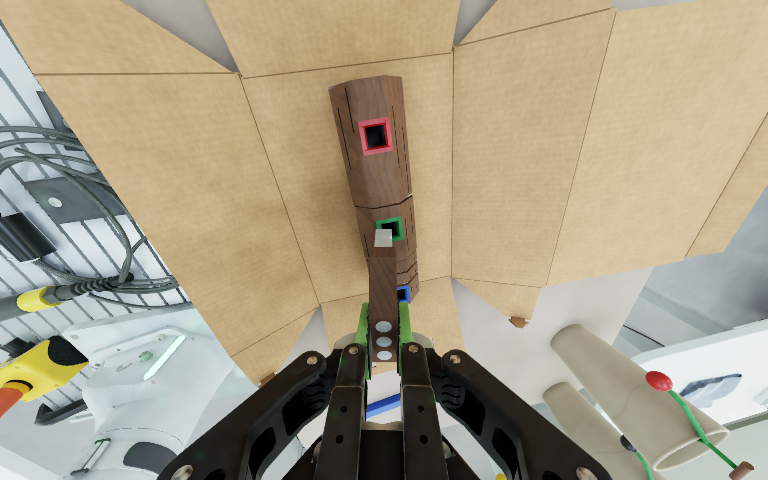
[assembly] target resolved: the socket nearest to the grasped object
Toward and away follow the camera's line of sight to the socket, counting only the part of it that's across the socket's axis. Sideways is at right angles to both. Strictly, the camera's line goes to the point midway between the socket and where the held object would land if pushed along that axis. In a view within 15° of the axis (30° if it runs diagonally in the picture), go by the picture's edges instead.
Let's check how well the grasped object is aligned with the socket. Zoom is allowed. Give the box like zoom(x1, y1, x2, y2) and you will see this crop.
zoom(330, 190, 430, 290)
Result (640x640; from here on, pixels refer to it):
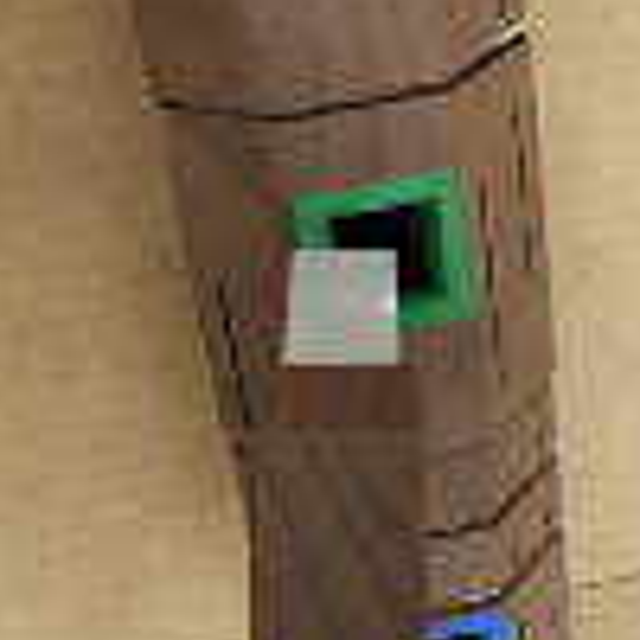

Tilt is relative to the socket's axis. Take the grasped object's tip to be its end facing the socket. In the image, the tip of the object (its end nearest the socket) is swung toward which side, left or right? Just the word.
right

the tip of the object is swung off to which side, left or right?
right

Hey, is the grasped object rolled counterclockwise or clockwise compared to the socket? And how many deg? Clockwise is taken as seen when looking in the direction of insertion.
clockwise, 6°

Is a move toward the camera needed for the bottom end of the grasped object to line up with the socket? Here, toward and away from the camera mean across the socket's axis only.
no

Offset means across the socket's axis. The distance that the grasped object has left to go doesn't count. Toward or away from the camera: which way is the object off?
Toward the camera

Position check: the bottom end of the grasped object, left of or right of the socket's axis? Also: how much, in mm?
left, 5.8 mm

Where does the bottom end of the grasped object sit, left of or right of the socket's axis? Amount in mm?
left, 5.8 mm
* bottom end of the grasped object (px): (344, 281)
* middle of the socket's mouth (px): (385, 259)
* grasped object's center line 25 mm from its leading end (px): (342, 390)
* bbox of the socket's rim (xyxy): [323, 198, 444, 318]
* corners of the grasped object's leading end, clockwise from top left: (301, 245), (384, 244), (385, 316), (304, 317)
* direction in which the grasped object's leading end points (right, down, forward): [0.01, -0.49, 0.87]
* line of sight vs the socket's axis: 27°
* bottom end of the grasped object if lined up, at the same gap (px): (396, 281)
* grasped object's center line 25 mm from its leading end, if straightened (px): (382, 378)
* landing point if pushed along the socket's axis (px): (335, 258)
